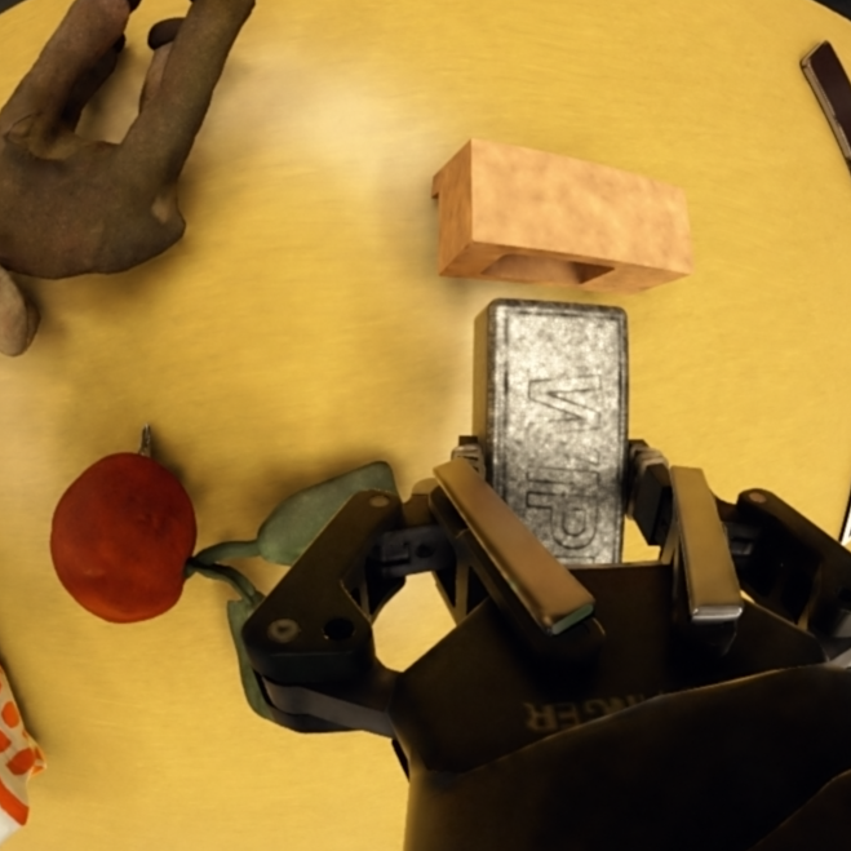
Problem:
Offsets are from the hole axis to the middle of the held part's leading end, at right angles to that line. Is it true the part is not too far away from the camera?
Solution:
Yes
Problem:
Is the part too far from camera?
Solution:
No
